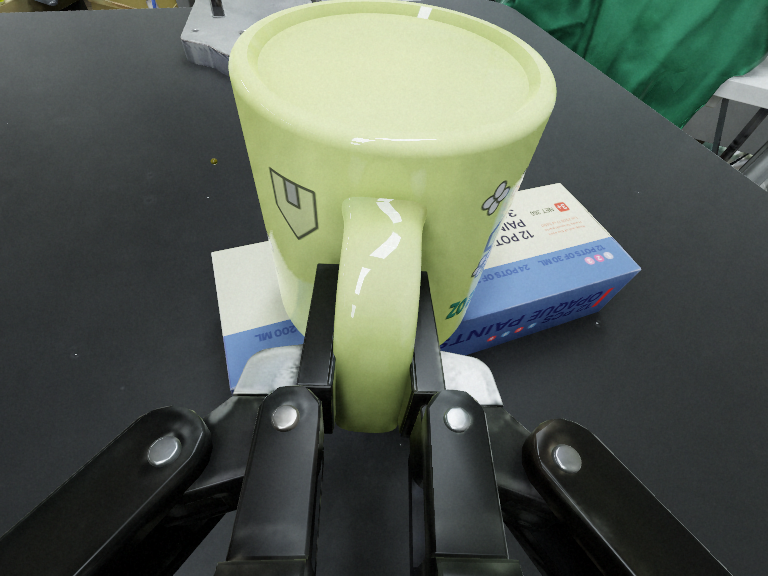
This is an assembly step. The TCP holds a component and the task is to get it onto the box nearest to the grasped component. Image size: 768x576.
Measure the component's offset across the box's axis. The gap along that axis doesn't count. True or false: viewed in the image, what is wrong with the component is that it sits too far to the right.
False
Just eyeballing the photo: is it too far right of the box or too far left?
It's too far left.
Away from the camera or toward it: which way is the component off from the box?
toward
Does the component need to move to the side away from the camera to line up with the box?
Yes
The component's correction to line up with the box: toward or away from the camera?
Away
